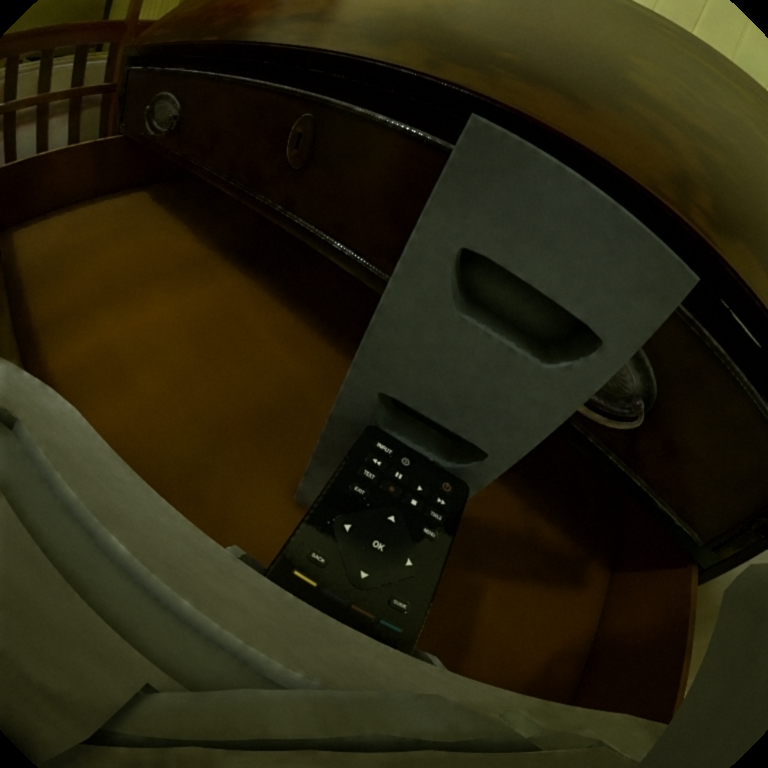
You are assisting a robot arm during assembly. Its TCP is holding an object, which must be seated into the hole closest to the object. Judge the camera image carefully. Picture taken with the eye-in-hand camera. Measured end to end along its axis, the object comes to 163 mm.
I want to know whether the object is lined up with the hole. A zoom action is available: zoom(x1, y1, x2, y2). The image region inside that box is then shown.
zoom(280, 360, 610, 690)
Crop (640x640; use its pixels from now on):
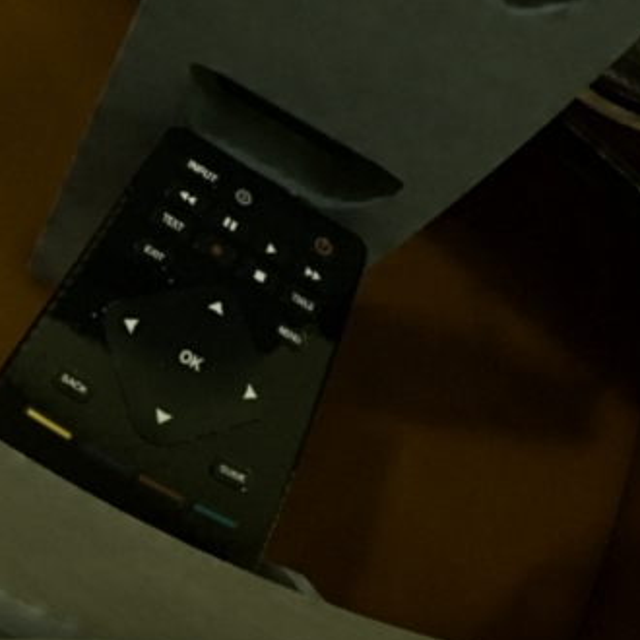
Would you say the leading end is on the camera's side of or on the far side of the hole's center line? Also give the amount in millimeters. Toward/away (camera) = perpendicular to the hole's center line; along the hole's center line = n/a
Far side, 13.6 mm
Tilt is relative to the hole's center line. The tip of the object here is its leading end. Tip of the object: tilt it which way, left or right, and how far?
3° to the left
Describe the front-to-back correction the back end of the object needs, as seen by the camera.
Leaning away from the camera
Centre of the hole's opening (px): x=281, y=149
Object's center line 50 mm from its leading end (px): x=172, y=373
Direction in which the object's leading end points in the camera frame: [0.38, -0.52, 0.77]
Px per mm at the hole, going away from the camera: 2.9
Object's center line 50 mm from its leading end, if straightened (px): x=180, y=384
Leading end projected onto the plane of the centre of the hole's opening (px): x=265, y=182
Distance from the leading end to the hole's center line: 13.6 mm
